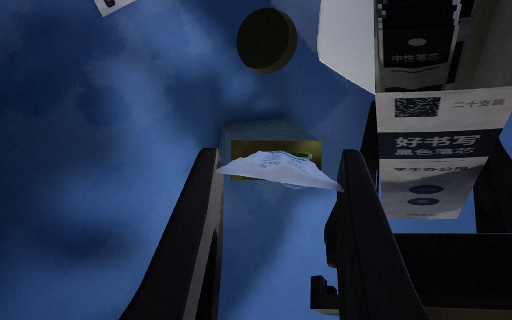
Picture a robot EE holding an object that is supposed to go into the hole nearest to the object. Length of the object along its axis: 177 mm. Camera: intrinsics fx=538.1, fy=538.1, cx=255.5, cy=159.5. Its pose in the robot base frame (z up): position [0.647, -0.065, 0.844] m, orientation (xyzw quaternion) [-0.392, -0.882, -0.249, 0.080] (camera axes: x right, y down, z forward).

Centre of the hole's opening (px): (284, 154)
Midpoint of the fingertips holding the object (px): (280, 160)
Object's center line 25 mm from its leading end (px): (283, 156)
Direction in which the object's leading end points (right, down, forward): [0.06, -0.04, 1.00]
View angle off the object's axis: 1.6 degrees
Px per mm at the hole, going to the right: 1.8
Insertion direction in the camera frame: [0.04, -0.03, 1.00]
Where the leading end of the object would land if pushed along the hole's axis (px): (283, 153)
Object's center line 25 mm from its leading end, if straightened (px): (284, 156)
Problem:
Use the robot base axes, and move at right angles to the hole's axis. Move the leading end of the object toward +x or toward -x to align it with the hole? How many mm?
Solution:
-x, 0.1 mm
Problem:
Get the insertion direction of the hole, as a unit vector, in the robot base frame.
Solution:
[0.00, 0.51, -0.86]
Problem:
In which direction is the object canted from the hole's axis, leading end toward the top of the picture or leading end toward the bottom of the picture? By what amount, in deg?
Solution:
Up, 0.1 degrees
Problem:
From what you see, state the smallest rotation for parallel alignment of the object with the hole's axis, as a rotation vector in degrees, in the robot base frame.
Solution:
[-1, -1, 0]
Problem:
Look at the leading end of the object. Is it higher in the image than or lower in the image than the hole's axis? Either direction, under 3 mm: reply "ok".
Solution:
ok
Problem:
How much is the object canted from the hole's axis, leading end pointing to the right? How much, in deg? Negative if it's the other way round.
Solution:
0.8
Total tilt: 0.9 degrees
